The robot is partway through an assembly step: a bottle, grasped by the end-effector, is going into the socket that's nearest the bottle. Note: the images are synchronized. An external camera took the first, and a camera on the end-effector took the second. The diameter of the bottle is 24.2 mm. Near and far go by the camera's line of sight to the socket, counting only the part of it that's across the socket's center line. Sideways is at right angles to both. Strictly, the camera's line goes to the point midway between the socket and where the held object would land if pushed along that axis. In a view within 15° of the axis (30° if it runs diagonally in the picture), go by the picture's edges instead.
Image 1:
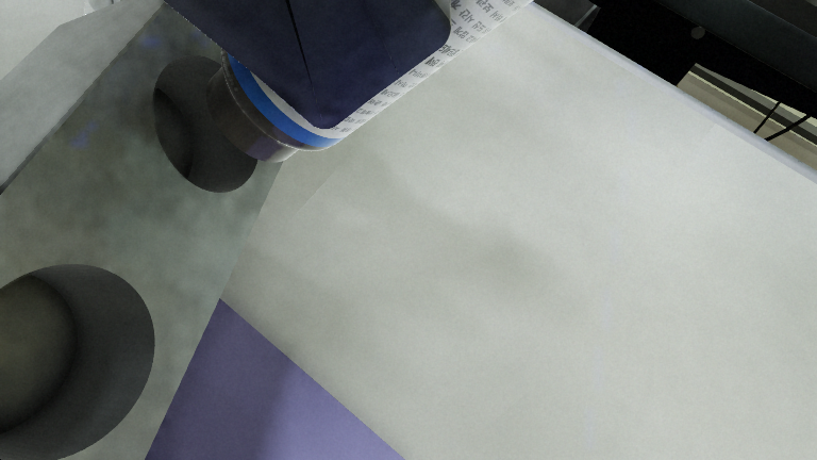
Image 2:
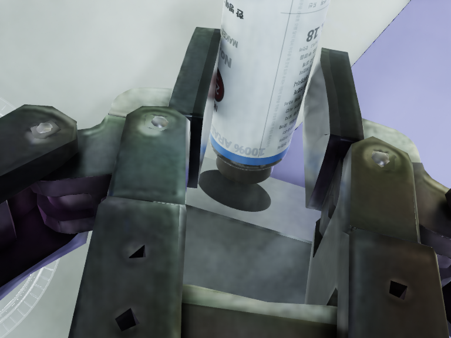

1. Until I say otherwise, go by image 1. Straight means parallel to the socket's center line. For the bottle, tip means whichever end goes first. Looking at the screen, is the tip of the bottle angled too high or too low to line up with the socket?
Too low

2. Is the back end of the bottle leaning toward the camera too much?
Yes
